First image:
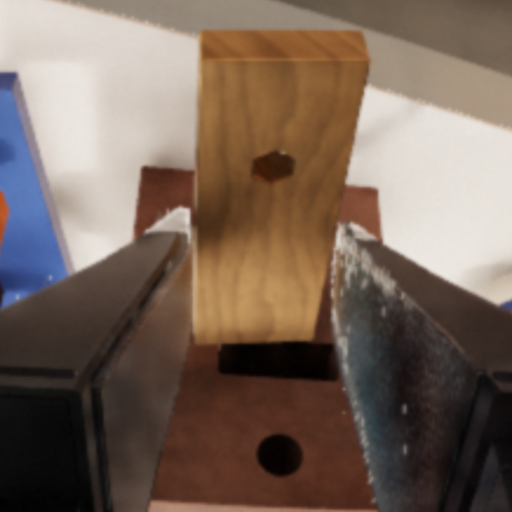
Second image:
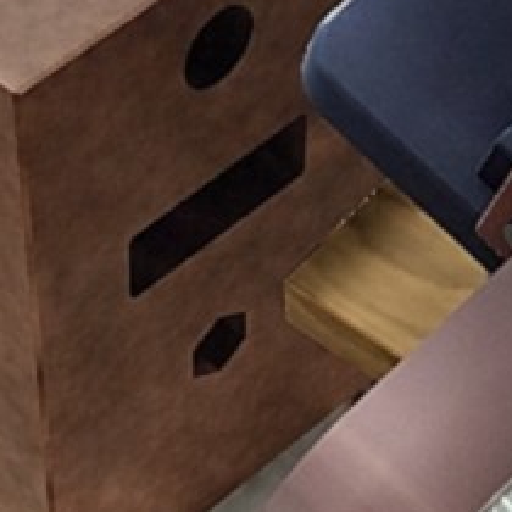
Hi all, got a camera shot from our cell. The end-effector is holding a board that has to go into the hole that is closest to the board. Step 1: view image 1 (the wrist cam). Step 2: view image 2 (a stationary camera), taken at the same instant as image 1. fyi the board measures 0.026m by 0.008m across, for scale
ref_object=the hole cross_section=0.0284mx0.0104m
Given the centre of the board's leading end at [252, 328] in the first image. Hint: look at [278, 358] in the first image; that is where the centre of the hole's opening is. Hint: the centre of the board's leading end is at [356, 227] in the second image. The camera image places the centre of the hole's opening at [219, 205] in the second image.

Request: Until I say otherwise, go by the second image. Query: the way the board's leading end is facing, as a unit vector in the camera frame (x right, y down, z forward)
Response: [-0.73, -0.52, 0.44]
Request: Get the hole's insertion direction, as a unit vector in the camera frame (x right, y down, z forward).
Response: [-0.68, -0.55, 0.48]
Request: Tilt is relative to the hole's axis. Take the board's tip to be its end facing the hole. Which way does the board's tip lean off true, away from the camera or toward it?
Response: Toward
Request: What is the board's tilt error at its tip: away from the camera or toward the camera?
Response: The tip is off by 2° toward the camera.
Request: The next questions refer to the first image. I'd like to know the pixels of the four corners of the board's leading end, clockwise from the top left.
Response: [192, 315], [309, 311], [313, 341], [194, 346]
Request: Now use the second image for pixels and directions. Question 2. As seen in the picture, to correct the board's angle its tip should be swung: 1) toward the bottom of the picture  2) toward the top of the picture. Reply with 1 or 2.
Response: 2
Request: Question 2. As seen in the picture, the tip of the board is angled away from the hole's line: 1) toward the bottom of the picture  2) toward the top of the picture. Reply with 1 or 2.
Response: 1
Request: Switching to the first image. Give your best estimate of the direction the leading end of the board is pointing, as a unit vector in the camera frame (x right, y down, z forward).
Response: [-0.12, 0.62, 0.78]
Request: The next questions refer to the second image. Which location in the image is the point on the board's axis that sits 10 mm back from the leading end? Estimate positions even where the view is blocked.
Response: [426, 271]
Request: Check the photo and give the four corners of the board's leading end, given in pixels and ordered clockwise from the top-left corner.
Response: [279, 278], [430, 134], [429, 179], [282, 320]
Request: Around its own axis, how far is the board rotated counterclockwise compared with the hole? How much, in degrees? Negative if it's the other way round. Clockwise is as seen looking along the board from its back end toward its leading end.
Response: 5
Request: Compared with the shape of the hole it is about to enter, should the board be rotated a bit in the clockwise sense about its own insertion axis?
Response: Yes
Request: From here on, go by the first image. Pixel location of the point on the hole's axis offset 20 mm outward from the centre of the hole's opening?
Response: [292, 312]
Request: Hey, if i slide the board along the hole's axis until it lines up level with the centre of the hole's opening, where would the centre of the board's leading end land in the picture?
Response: [245, 360]
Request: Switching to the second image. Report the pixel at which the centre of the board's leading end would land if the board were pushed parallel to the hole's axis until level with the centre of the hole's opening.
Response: [267, 163]
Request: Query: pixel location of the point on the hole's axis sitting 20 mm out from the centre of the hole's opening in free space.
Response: [346, 299]
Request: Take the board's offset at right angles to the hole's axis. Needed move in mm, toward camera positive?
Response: 3 mm
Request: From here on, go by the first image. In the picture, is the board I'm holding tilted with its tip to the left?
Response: No
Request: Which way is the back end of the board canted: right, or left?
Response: It's canted left.
